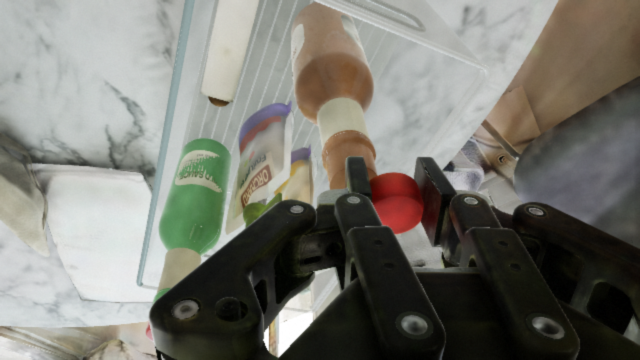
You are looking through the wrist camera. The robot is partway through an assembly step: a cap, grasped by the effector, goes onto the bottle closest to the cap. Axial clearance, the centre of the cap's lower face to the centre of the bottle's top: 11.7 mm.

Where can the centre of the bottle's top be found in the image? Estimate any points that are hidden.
(354,185)
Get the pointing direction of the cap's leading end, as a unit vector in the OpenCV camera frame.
[0.01, -0.68, 0.73]
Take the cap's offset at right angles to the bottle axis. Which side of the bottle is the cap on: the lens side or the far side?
the lens side
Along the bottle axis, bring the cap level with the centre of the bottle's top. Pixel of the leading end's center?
(384,175)
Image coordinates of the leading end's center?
(389,194)
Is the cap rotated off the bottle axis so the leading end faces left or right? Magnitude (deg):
Right, 4 degrees
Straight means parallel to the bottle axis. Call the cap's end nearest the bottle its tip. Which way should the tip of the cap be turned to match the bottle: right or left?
Left
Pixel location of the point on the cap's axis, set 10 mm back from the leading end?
(392,211)
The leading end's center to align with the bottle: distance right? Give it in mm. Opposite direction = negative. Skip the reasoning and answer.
-14.1
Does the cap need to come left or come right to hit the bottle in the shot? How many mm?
Left, 14.1 mm
